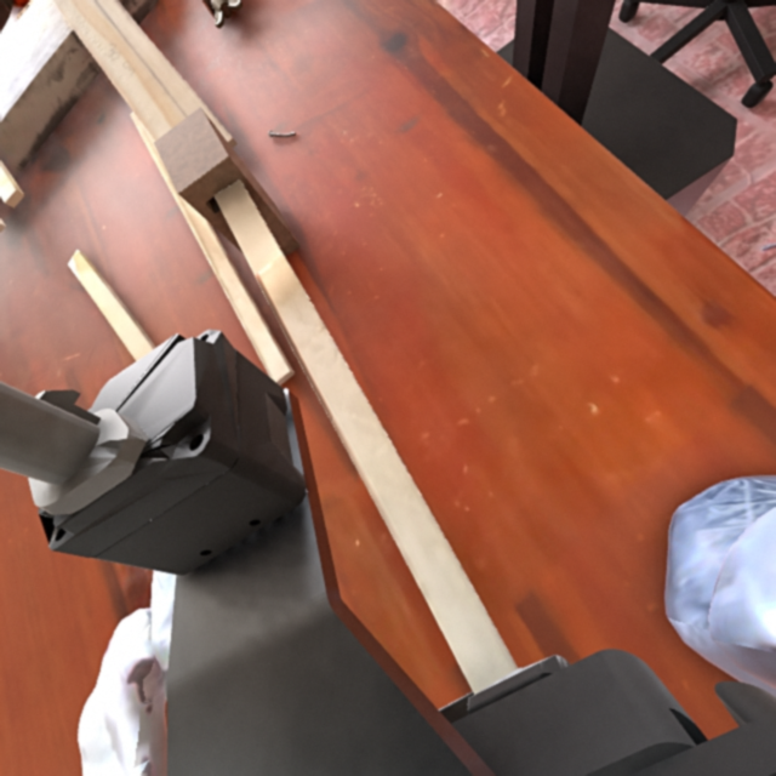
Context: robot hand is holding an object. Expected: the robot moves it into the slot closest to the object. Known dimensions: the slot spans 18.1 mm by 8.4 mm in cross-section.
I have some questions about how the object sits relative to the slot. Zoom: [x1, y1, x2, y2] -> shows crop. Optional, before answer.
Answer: [160, 130, 290, 260]
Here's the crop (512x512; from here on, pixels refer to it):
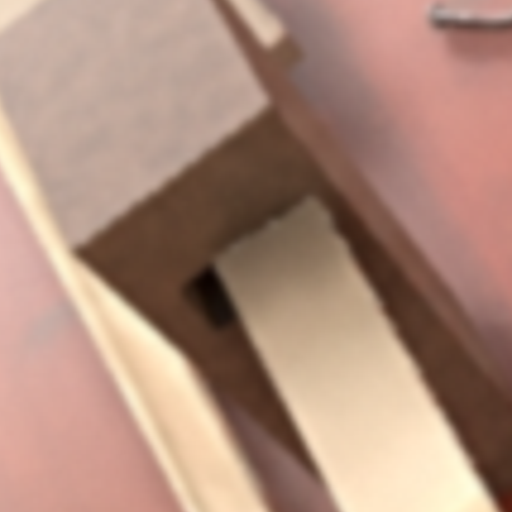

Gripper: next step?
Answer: Roll the object 6° counterclockwise, as seen from its tail end. Shift the object 5 mm left and 3 mm to the far side. Then slide it straight in.

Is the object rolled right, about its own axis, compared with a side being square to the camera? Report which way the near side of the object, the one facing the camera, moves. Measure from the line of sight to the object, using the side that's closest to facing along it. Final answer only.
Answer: No
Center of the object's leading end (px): [274, 242]
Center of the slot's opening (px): [249, 273]
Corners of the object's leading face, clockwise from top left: [207, 254], [314, 193], [339, 230], [235, 290]
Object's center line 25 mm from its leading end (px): [343, 369]
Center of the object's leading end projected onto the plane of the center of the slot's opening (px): [272, 238]
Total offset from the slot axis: 6 mm
